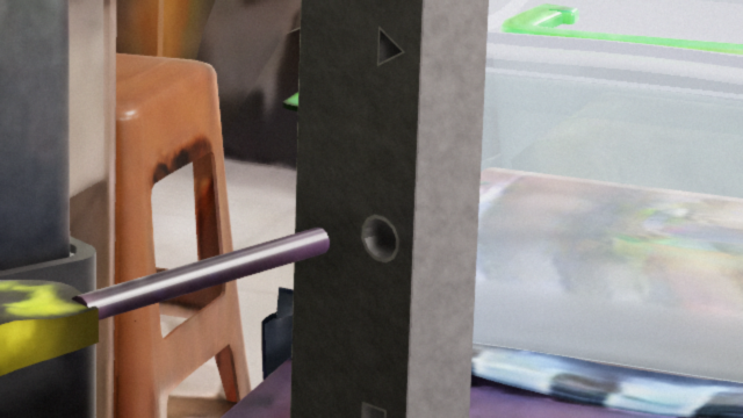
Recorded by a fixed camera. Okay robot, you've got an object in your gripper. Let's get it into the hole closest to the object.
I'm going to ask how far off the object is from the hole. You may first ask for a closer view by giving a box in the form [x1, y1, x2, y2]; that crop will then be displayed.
[210, 90, 430, 310]
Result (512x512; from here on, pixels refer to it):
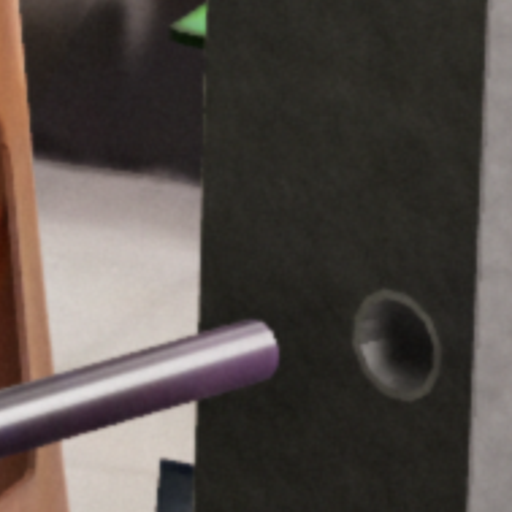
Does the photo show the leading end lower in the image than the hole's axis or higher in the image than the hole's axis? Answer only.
higher
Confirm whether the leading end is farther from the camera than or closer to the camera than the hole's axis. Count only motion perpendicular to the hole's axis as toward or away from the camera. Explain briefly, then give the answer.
Leading end at (255, 349), hole at (396, 345)
Gap along the axis ≈ 18.2 mm
Pushed straight in, it lands at (354, 320)
Its miss has a component of 33.8 px farther from the camera
Scale that way ≈ 5.73 px/mm
Offset = 33.8 / 5.73 = 5.9 mm
Answer: farther
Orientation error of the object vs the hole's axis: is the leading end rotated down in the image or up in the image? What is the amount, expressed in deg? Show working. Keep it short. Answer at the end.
Leading end at (255, 349)
30 mm back along its center line: (89, 403)
If it were straight, that would be at (86, 400)
The difference has a component of 3.7 px down in the image
At about 8.31 px/mm, that's 3.7 / 8.31 = 0.4 mm
Its rear end leans asin(0.4 / 30) = 1° that way, so its leading end points up in the image
Answer: up, 1°
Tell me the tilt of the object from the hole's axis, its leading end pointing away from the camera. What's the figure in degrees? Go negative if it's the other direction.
0
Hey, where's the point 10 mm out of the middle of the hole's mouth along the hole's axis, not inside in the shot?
(343, 361)
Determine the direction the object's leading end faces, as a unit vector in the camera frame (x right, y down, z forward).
[0.65, -0.20, 0.73]
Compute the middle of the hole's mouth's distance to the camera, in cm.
75.7 cm
